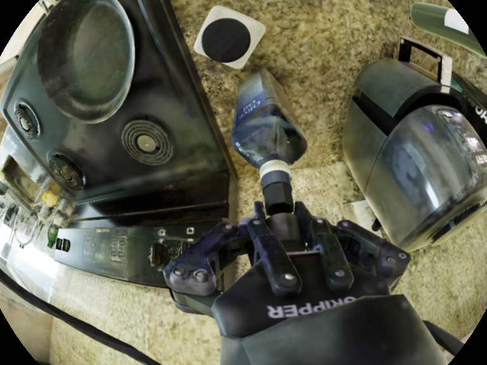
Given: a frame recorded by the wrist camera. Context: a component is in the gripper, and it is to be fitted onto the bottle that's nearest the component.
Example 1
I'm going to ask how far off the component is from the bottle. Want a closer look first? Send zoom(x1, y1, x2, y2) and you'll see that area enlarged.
zoom(220, 180, 320, 280)
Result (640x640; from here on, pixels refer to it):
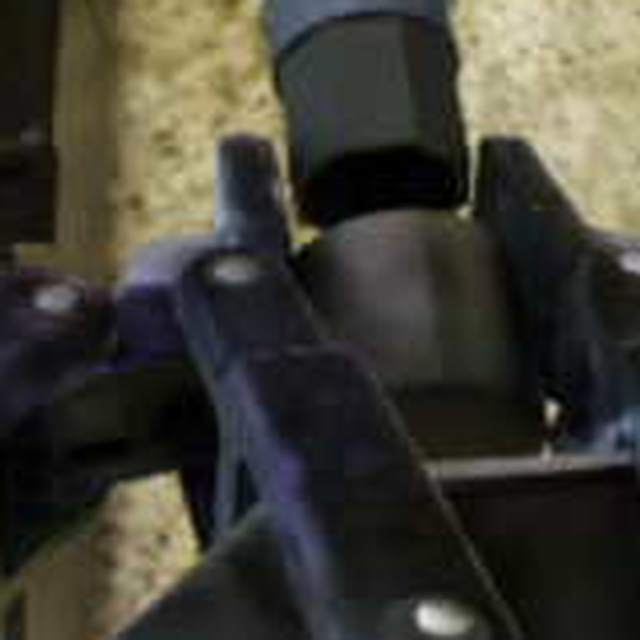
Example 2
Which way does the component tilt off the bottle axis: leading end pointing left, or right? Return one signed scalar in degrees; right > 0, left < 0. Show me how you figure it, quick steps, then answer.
Leading end at (394, 293)
20 mm back along its center line: (411, 422)
If it were straight, that would be at (409, 436)
The difference has a component of 3.4 px right
At about 8.35 px/mm, that's 3.4 / 8.35 = 0.4 mm
Its tail end leans asin(0.4 / 20) = 1° that way, so its leading end points left
So: -1
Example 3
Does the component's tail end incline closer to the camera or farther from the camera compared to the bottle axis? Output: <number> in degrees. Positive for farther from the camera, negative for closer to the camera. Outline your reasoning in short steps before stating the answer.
Leading end at (394, 293)
20 mm back along its center line: (411, 422)
If it were straight, that would be at (409, 436)
The difference has a component of 11.1 px closer to the camera
At about 2.98 px/mm, that's 11.1 / 2.98 = 3.7 mm
Its tail end leans asin(3.7 / 20) = 11° that way, so its leading end points farther from the camera
So: -11
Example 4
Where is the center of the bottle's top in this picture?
(381, 193)
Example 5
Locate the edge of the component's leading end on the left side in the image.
(270, 310)
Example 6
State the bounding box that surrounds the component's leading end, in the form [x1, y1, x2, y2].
[270, 207, 516, 365]
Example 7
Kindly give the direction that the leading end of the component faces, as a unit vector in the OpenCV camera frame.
[0.03, -0.61, 0.79]
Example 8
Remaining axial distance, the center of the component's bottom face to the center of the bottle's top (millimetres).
17.0 mm
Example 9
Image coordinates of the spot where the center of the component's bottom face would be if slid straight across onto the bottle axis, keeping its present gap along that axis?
(394, 301)
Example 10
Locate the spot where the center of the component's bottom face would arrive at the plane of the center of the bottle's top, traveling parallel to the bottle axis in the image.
(380, 184)
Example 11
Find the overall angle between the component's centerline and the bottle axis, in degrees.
11°
